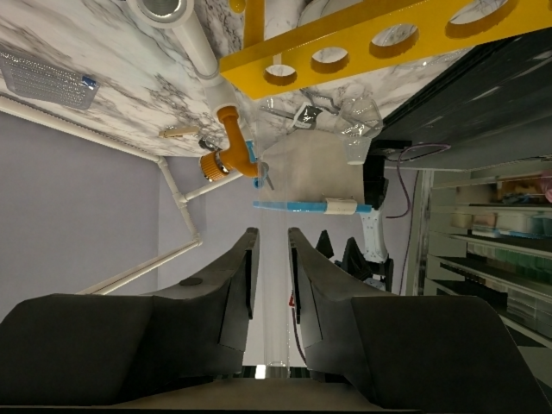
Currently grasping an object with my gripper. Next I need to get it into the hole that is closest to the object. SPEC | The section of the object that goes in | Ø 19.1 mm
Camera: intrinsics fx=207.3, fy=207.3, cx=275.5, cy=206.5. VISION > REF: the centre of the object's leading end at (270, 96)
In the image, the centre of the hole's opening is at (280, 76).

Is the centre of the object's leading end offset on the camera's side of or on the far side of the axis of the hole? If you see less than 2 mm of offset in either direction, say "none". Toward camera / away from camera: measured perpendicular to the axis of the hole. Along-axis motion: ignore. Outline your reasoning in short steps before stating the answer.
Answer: Leading end at (270, 96), hole at (280, 76)
Gap along the axis ≈ 13.0 mm
Pushed straight in, it lands at (271, 76)
Its miss has a component of 0.6 px away from the camera
Scale that way ≈ 0.94 px/mm
Offset = 0.6 / 0.94 = 0.6 mm
Final answer: none
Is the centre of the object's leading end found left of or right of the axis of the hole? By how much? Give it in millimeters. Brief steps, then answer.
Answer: Leading end at (270, 96), hole at (280, 76)
Gap along the axis ≈ 13.0 mm
Pushed straight in, it lands at (271, 76)
Its miss has a component of 8.9 px left
Scale that way ≈ 1.54 px/mm
Offset = 8.9 / 1.54 = 5.8 mm
Final answer: left, 5.8 mm
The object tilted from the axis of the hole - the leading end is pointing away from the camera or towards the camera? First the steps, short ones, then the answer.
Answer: If it were straight, the object would be seen about 63° from end-on
It's seen about 68° from end-on
Its back end leans 68 - 63 = 5° away from the camera, so its leading end points towards the camera
Final answer: towards
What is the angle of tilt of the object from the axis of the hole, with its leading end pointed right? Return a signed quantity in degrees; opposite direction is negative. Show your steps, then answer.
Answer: Leading end at (270, 96)
50 mm back along its center line: (272, 173)
If it were straight, that would be at (267, 173)
The difference has a component of 4.9 px right
At about 1.49 px/mm, that's 4.9 / 1.49 = 3.3 mm
Its back end leans asin(3.3 / 50) = 4° that way, so its leading end points left
Final answer: -4
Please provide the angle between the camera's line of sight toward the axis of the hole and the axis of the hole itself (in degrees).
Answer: 59°
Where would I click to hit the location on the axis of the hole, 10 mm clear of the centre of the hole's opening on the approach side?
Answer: (279, 91)
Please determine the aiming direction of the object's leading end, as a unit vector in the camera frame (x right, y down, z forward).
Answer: [-0.02, -0.99, -0.11]
